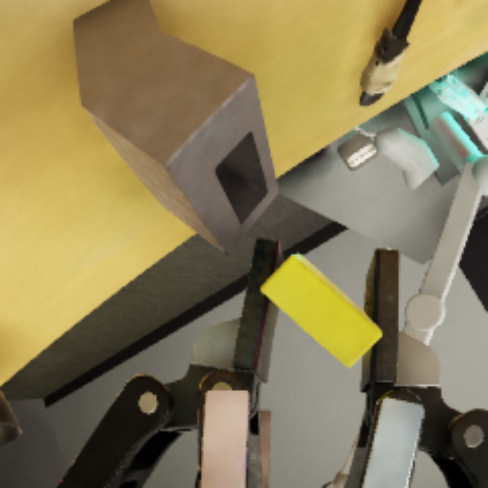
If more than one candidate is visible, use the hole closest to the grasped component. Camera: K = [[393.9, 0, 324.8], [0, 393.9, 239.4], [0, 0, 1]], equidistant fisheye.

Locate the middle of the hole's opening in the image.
(245, 182)
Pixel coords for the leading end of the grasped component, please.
(281, 267)
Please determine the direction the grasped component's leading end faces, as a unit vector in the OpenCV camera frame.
[-0.73, -0.68, 0.05]
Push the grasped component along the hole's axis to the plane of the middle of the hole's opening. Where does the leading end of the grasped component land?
(223, 225)
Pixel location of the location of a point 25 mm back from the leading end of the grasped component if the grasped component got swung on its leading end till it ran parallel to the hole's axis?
(359, 321)
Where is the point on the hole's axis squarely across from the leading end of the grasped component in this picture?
(307, 223)
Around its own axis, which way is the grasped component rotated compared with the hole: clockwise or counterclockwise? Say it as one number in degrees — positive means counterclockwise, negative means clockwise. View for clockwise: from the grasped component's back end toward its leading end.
13.5
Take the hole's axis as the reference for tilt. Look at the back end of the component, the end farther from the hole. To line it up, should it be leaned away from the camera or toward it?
Toward it
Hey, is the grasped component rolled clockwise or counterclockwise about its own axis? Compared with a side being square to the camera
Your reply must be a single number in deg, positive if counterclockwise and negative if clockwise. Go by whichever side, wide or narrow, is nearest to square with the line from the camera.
5.3
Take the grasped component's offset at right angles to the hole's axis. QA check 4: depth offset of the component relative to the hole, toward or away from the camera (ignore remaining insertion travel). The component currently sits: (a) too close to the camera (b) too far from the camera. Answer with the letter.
b
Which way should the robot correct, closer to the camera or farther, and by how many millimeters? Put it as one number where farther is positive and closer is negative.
-3.9 mm
